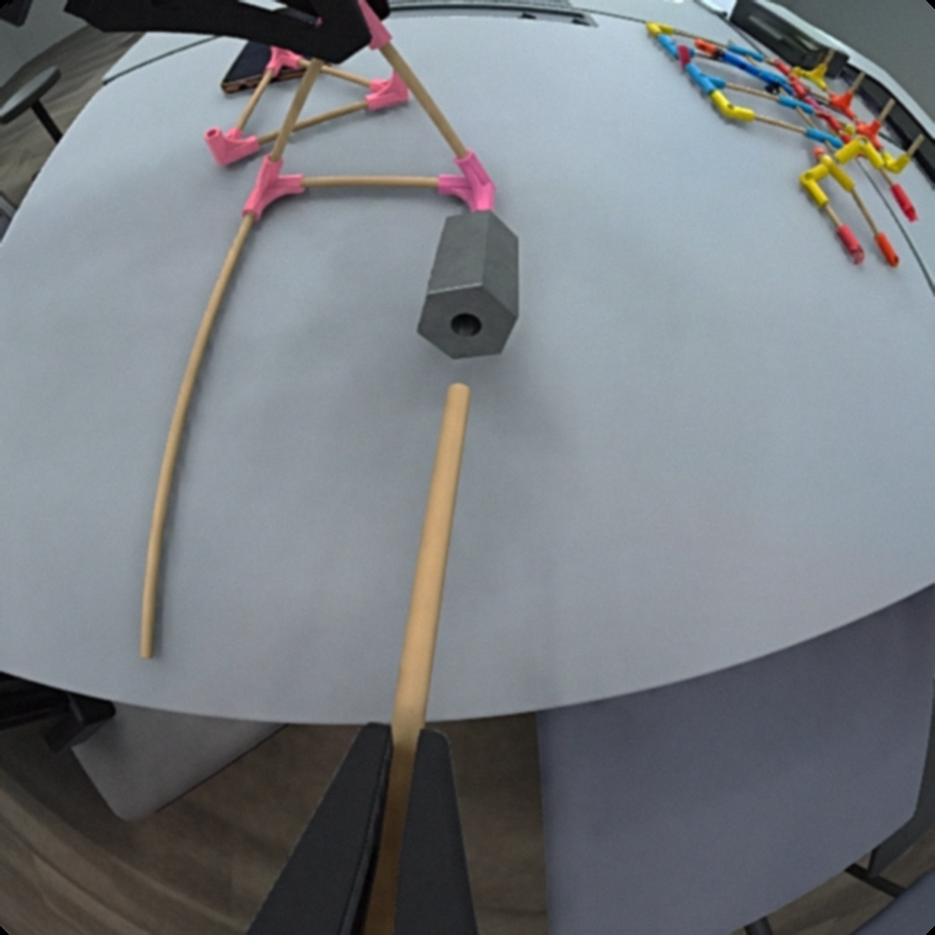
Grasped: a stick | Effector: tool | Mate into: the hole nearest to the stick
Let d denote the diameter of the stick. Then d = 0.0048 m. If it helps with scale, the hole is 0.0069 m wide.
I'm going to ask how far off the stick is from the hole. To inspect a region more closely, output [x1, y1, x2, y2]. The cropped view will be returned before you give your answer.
[280, 280, 600, 600]
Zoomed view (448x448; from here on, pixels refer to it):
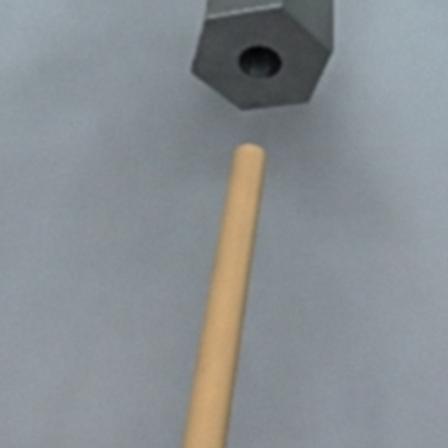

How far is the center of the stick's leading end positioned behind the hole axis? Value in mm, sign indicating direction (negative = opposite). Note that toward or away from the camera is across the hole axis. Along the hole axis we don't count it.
3.1

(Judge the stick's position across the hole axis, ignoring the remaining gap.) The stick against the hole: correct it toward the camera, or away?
toward the camera
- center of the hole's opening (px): (259, 62)
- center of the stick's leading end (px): (250, 153)
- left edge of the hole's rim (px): (237, 60)
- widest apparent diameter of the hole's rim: 44 px
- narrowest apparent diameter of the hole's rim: 33 px
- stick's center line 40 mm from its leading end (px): (207, 427)
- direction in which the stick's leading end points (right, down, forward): [0.11, -0.84, 0.52]
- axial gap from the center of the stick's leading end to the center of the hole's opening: 16.5 mm
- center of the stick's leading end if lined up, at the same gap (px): (250, 138)
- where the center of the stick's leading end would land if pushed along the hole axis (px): (260, 77)
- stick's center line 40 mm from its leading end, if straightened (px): (219, 429)
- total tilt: 2 deg
